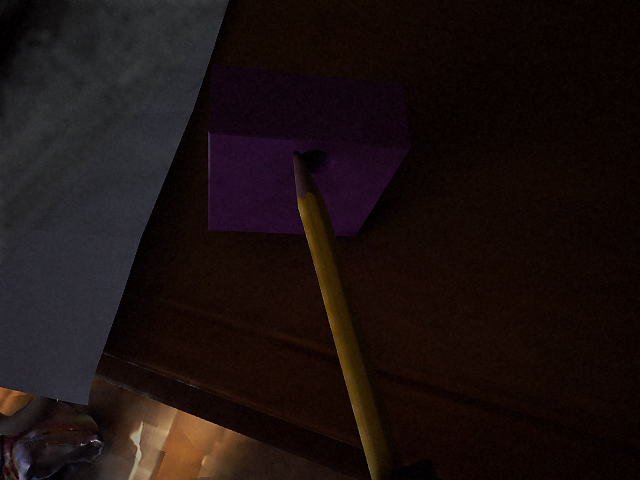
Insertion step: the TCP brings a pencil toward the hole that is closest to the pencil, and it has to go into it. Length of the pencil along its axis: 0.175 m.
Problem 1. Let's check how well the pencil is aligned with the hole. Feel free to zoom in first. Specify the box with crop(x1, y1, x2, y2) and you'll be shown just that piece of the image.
crop(230, 50, 420, 240)
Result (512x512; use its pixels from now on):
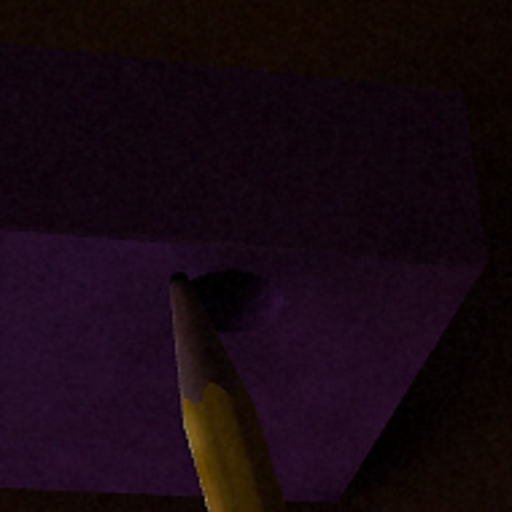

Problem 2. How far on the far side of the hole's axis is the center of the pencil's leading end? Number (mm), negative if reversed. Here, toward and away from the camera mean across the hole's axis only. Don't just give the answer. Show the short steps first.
Leading end at (177, 274), hole at (228, 302)
Gap along the axis ≈ 1.8 mm
Pushed straight in, it lands at (177, 259)
Its miss has a component of 44.8 px nearer to the camera
Scale that way ≈ 5.26 px/mm
Offset = 44.8 / 5.26 = 8.5 mm
Answer: -8.5

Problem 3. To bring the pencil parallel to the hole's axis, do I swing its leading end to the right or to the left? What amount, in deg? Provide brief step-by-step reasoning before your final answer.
Leading end at (177, 274)
20 mm back along its center line: (223, 439)
If it were straight, that would be at (181, 448)
The difference has a component of 42.1 px to the right
At about 10.36 px/mm, that's 42.1 / 10.36 = 4.1 mm
Its tail end leans asin(4.1 / 20) = 12° that way, so its leading end points to the left
Answer: 12° right

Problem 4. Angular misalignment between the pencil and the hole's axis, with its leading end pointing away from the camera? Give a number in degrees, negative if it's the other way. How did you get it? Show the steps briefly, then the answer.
If it were straight, the pencil would be seen about 56° from end-on
It's seen about 54° from end-on
Its tail end leans 56 - 54 = 2° nearer to the camera, so its leading end points further from the camera
Answer: 2
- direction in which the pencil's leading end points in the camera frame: [-0.24, -0.87, 0.43]
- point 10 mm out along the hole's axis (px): (231, 383)
